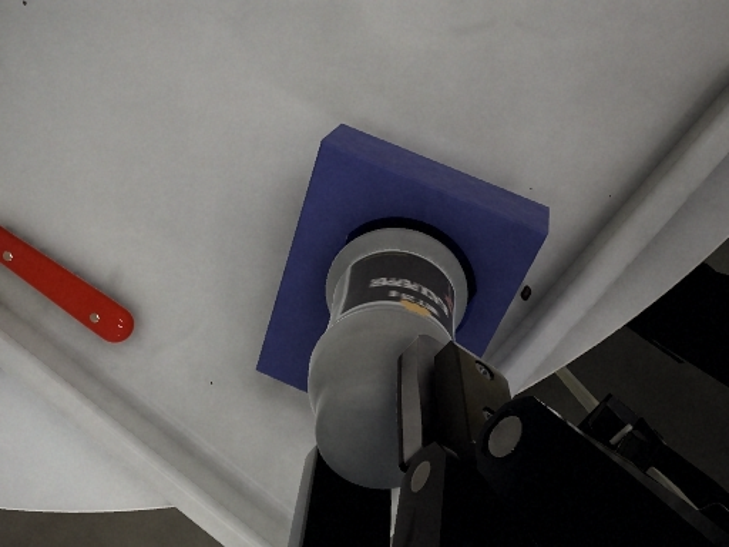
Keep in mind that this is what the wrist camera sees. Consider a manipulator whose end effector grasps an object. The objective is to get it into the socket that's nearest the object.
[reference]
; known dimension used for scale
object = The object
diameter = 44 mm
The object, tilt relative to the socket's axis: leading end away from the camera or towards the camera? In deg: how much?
away, 4°
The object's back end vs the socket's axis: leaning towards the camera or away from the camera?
towards
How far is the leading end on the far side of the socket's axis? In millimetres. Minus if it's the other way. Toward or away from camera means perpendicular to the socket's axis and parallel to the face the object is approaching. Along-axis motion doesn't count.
-3.3
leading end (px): (396, 291)
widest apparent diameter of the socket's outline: 149 px
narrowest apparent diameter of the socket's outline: 127 px
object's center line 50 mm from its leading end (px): (384, 388)
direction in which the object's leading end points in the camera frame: [0.10, -0.45, 0.89]
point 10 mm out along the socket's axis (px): (394, 301)
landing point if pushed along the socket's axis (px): (402, 277)
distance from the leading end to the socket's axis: 3.4 mm
